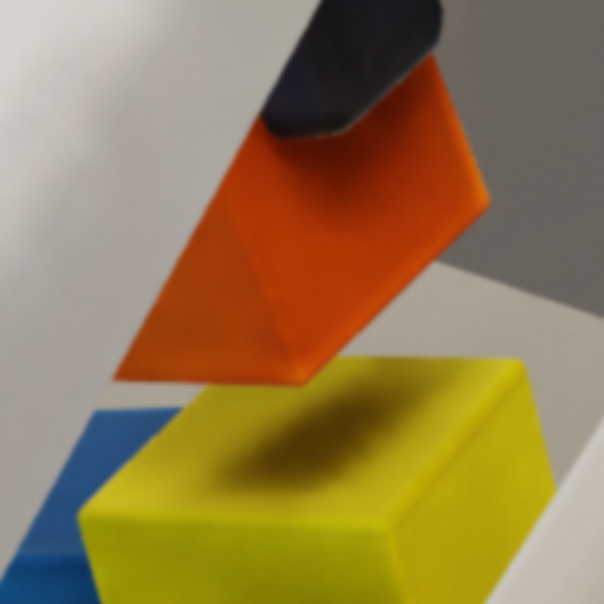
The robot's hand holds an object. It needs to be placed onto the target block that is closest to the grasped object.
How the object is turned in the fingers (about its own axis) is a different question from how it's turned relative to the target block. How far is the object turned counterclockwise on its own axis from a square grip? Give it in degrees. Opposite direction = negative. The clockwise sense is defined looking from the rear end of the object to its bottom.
-9

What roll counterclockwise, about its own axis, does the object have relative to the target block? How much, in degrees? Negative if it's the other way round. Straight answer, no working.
-10

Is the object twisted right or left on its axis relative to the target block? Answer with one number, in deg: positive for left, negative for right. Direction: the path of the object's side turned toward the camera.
10
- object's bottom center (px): (276, 293)

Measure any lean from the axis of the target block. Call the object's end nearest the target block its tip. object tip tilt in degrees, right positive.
7

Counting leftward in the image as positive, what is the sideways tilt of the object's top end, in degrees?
7°
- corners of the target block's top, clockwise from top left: (70, 506), (232, 348), (532, 353), (384, 517)
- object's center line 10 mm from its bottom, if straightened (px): (251, 188)

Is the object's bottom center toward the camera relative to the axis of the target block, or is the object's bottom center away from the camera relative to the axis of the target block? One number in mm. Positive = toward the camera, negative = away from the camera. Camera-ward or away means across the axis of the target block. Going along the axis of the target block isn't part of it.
-0.1

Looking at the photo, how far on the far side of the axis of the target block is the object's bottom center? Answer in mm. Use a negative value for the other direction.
0.1
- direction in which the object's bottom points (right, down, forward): [0.31, 0.88, 0.36]
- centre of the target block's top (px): (305, 429)

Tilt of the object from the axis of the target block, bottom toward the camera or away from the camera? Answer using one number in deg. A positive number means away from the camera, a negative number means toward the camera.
1

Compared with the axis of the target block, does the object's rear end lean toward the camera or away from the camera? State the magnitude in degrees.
toward, 1°
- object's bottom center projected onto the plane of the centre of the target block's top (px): (307, 427)
